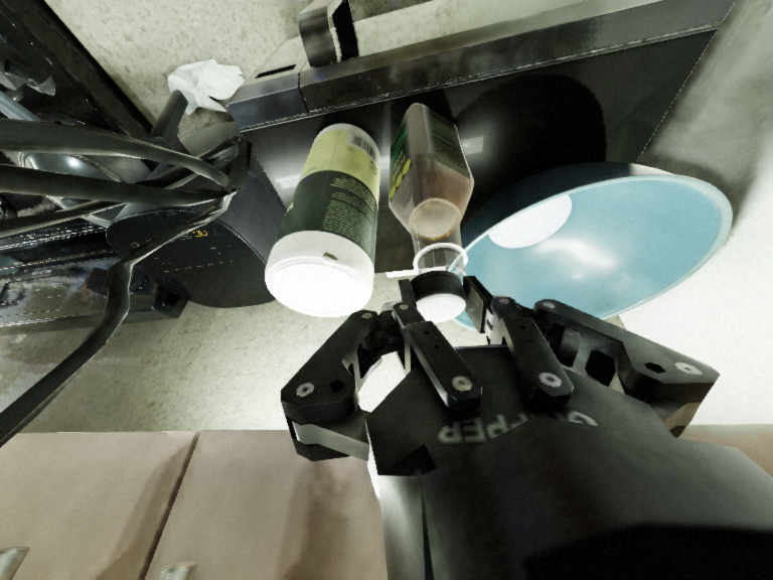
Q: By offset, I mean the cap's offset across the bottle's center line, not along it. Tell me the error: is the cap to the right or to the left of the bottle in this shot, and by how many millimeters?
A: To the left, 7 millimeters
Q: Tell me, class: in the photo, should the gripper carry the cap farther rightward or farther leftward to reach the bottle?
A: It should carry it farther rightward.
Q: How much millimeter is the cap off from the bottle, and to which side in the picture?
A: 7 mm to the left
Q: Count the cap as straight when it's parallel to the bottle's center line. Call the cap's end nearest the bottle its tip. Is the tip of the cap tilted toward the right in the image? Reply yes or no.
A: no
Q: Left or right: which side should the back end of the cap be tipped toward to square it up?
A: Left
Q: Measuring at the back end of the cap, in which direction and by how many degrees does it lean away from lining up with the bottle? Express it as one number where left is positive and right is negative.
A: -4°
